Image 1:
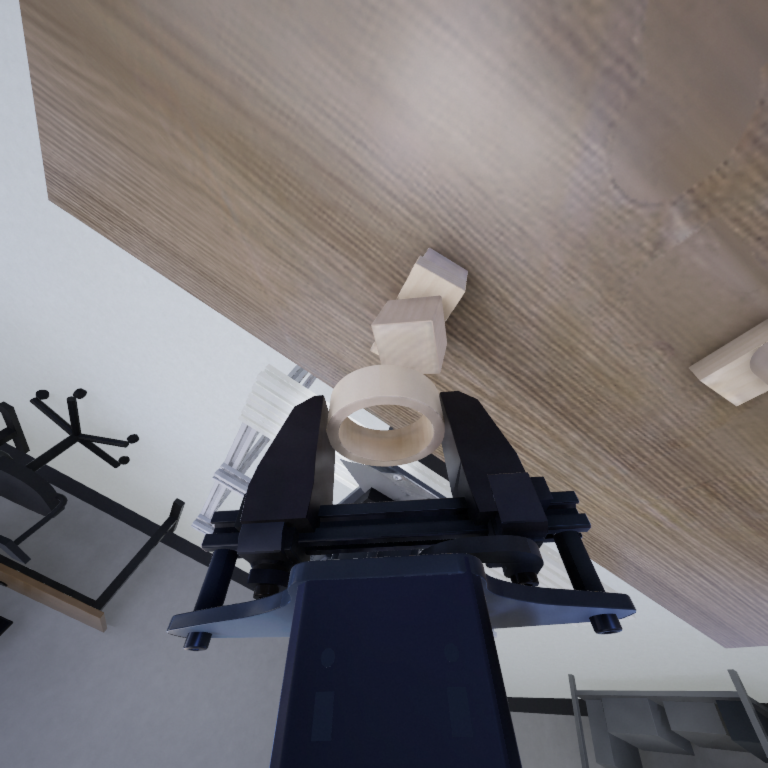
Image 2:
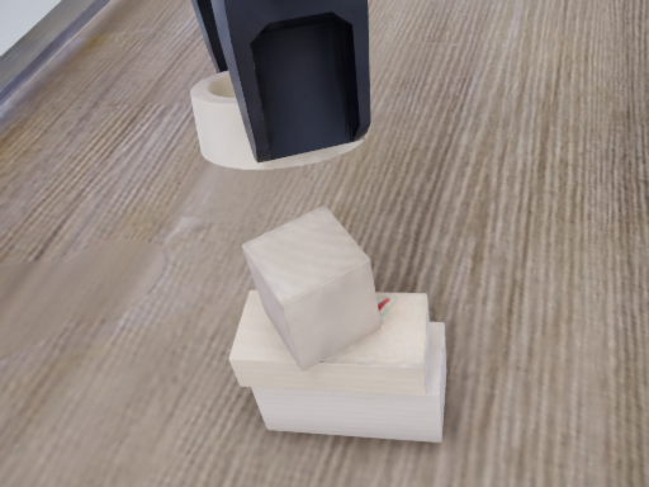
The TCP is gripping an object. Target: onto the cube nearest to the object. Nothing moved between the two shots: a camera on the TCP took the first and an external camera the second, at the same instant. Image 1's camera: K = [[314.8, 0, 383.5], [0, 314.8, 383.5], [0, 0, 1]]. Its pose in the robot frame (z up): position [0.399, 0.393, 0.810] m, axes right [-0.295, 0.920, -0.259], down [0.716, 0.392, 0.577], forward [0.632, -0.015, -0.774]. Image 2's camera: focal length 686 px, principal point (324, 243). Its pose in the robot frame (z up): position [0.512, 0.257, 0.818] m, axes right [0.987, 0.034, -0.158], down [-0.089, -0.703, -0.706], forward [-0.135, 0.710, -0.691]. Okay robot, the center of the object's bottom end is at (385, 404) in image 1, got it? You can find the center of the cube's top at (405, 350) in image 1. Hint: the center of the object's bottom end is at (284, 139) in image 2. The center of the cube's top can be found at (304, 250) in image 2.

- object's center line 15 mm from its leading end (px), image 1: (386, 436)
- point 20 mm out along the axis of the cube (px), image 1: (396, 373)
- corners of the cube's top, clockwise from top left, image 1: (370, 324), (433, 319), (440, 374), (382, 375)
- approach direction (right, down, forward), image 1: [0.26, -0.58, 0.77]
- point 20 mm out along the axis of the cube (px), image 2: (290, 198)
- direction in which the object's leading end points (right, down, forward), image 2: [0.10, 0.89, 0.44]
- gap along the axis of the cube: 39 mm
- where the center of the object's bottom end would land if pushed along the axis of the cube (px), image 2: (311, 248)
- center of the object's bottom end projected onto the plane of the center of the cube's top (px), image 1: (405, 354)

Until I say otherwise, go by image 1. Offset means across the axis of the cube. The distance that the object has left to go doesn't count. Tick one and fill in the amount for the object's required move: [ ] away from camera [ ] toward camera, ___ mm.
Toward camera, 2 mm

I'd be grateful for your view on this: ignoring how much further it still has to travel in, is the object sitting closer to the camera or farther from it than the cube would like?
farther

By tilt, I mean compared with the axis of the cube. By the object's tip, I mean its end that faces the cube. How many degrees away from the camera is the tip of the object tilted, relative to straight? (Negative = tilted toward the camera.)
-3°

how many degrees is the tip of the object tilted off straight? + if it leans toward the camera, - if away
+3°

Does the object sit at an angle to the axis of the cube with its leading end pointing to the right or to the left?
left

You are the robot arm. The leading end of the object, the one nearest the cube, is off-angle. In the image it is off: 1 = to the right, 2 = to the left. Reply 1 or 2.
2

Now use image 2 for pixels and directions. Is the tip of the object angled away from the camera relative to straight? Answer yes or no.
no
